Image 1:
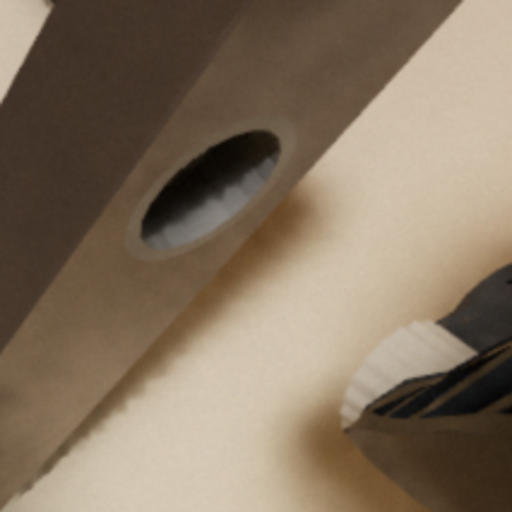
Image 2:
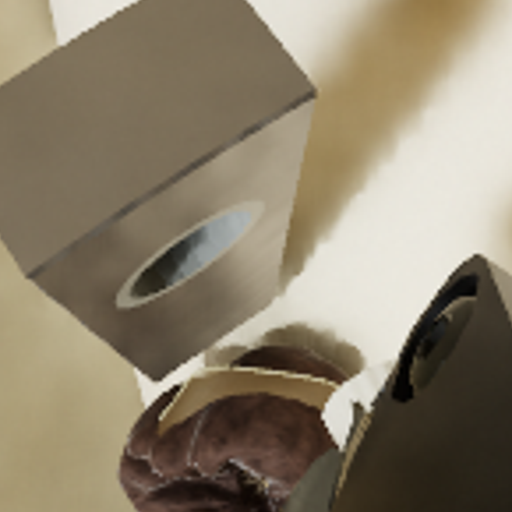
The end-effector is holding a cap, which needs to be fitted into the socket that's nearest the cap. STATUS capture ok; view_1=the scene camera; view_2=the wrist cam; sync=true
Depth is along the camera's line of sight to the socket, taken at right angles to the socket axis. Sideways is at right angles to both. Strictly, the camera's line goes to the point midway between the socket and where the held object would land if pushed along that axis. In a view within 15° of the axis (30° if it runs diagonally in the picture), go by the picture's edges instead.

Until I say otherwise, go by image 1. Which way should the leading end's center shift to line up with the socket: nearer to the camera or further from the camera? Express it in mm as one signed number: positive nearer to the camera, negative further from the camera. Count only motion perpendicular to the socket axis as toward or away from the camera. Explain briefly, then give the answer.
Image 1: leading end at (392, 381), socket at (210, 193)
Image 2: leading end at (377, 393), socket at (190, 255)
Let g be the gap along the axis, d the offset away from image 1's camera, and s the offset to the right in image 1
s ≈ 3.8 mm
In image 1 it looks 29.0 mm out along the axis: 0.91 g + 0.42 d - 0.01 s = 29.0
In image 2 it looks 9.5 mm across the axis (right is positive): 0.84 d + 0.54 s = 9.5
Solving: g = 27.8 mm, d = 8.9 mm
=> +8.9
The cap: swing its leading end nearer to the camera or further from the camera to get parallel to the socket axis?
nearer
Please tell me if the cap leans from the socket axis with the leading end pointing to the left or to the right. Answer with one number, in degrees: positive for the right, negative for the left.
-16
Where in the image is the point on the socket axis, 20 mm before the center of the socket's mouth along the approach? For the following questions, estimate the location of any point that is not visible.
(311, 332)
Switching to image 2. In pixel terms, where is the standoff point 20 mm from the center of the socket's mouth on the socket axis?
(280, 384)
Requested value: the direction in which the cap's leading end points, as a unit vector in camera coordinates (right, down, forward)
[-0.41, -0.82, 0.39]
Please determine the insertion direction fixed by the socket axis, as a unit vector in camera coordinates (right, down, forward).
[-0.57, -0.82, -0.04]
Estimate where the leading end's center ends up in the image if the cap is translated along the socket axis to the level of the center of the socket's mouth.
(253, 216)
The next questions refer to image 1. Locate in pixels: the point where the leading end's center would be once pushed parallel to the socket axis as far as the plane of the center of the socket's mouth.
(255, 197)
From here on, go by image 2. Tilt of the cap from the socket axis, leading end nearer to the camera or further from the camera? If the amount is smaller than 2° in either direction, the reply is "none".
further
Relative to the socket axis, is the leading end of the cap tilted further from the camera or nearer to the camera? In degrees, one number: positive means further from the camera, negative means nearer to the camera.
+25
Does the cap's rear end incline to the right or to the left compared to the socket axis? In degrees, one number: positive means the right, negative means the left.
-7
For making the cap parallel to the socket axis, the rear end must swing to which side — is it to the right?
yes
